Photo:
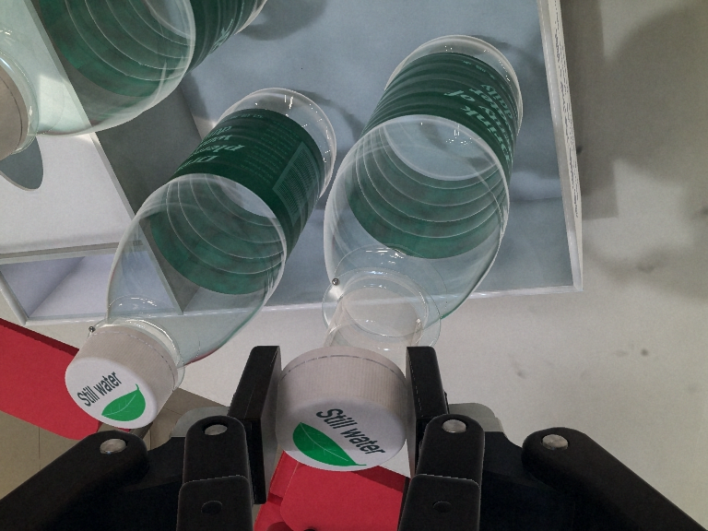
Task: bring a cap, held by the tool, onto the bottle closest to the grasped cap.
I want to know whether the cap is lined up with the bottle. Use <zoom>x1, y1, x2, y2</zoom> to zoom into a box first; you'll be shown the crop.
<zoom>270, 310, 460, 500</zoom>
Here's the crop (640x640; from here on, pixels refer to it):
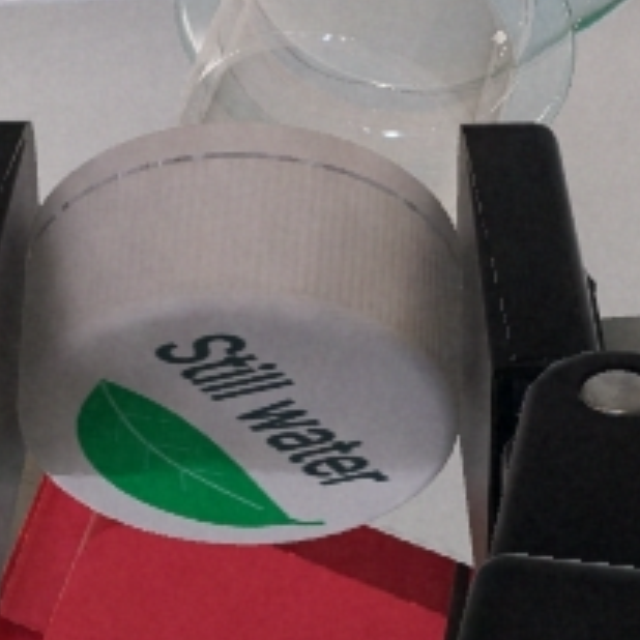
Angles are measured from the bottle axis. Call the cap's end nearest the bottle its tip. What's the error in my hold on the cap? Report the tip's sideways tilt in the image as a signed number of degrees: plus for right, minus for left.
-14°
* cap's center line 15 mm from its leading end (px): (238, 430)
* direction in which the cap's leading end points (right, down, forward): [0.02, -0.69, 0.72]
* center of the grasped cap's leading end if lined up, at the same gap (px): (288, 271)
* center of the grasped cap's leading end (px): (244, 259)
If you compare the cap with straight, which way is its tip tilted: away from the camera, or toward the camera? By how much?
Toward the camera, 5 degrees
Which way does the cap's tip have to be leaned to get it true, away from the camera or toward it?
Away
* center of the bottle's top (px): (328, 156)
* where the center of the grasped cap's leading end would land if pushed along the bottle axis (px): (286, 144)
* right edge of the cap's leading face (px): (454, 289)
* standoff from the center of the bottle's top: 13 mm
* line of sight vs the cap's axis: 53°
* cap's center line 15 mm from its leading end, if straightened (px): (190, 407)
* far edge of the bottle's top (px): (290, 259)
